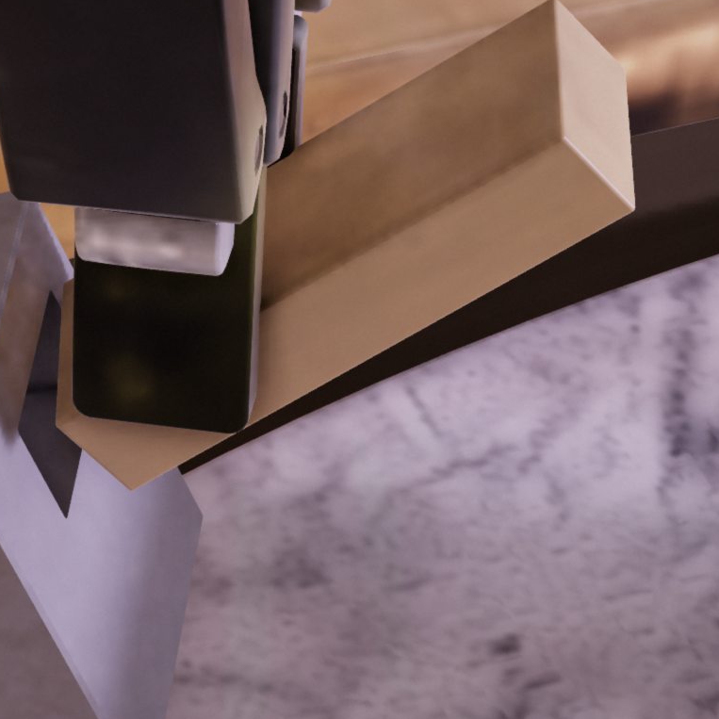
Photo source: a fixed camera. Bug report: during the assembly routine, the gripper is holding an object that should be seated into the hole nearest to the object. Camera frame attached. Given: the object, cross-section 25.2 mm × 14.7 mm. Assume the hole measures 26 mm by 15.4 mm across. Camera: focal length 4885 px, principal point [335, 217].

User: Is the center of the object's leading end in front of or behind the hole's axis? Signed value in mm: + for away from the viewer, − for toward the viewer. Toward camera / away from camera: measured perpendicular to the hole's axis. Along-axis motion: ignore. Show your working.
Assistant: Leading end at [95, 387], hole at [58, 403]
Gap along the axis ≈ 4.7 mm
Pushed straight in, it lands at [60, 394]
Its miss has a component of 4.1 px away from the viewer
Scale that way ≈ 2.99 px/mm
Offset = 4.1 / 2.99 = 1.4 mm
Answer: 1.4

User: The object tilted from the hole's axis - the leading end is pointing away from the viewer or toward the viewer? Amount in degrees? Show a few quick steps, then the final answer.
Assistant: If it were straight, the object would be seen about 69° from end-on
It's seen about 62° from end-on
Its tail end leans 69 - 62 = 7° toward the viewer, so its leading end points away from the viewer
Answer: 7° away

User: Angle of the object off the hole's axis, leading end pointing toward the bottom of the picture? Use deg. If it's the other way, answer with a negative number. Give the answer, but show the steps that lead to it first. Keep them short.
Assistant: Leading end at [95, 387]
50 mm back along its center line: [421, 201]
If it were straight, that would be at [478, 306]
The difference has a component of 114.5 px toward the top of the picture
At about 8.41 px/mm, that's 114.5 / 8.41 = 13.6 mm
Its tail end leans asin(13.6 / 50) = 16° that way, so its leading end points toward the bottom of the picture
Answer: 16
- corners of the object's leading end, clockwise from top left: [61, 282], [136, 350], [130, 494], [53, 426]
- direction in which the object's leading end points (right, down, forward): [-0.79, 0.46, 0.41]
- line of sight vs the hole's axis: 68°
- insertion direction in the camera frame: [-0.93, 0.20, 0.31]
